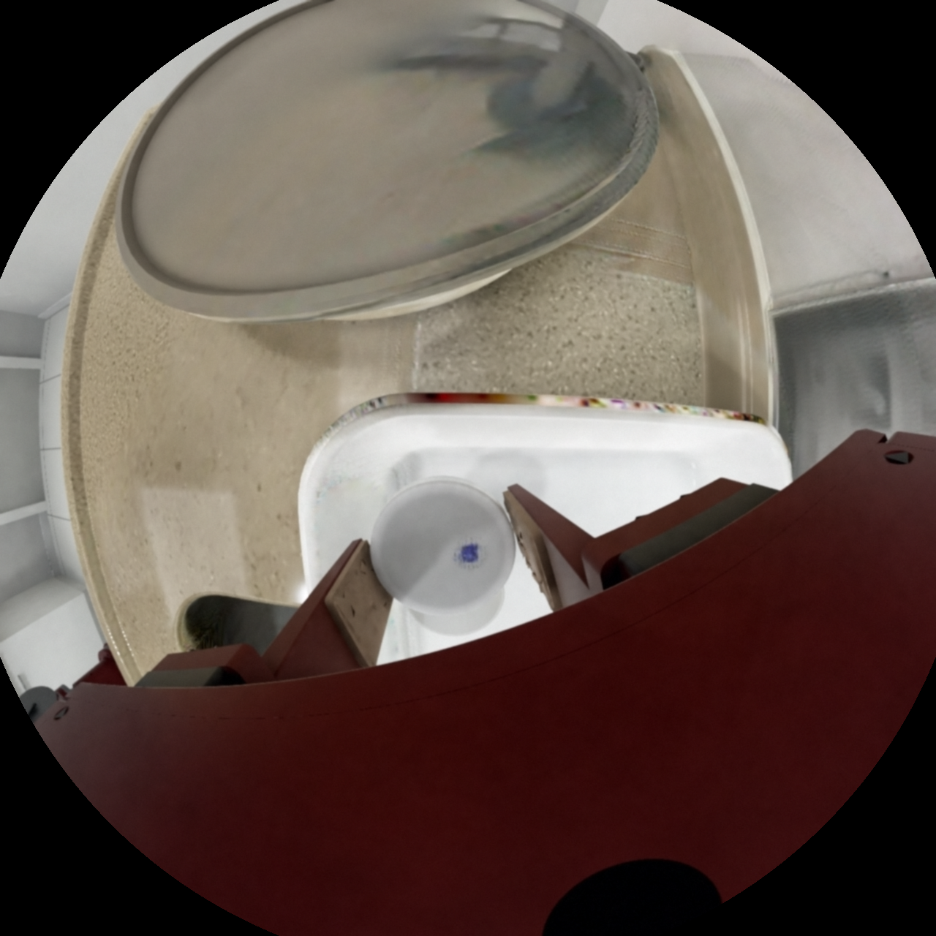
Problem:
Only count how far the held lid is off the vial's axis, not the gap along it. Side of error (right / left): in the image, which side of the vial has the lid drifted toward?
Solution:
Left

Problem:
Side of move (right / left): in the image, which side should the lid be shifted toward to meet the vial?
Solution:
Right

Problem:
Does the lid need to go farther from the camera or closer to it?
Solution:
Farther from the camera, by 28.8 mm.

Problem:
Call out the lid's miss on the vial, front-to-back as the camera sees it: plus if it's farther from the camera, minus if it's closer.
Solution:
-28.8 mm

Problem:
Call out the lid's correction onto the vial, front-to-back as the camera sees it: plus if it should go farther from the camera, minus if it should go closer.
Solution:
+28.8 mm
